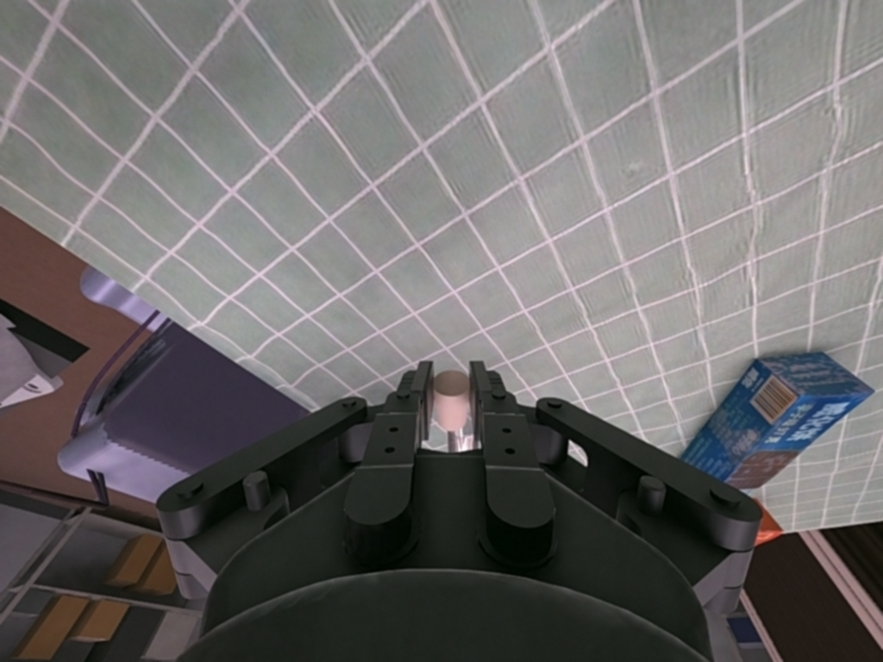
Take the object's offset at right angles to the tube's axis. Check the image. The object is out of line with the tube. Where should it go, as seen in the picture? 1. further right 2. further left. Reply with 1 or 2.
1

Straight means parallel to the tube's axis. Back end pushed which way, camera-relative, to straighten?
Toward the camera.

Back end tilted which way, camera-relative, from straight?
Away from the camera.
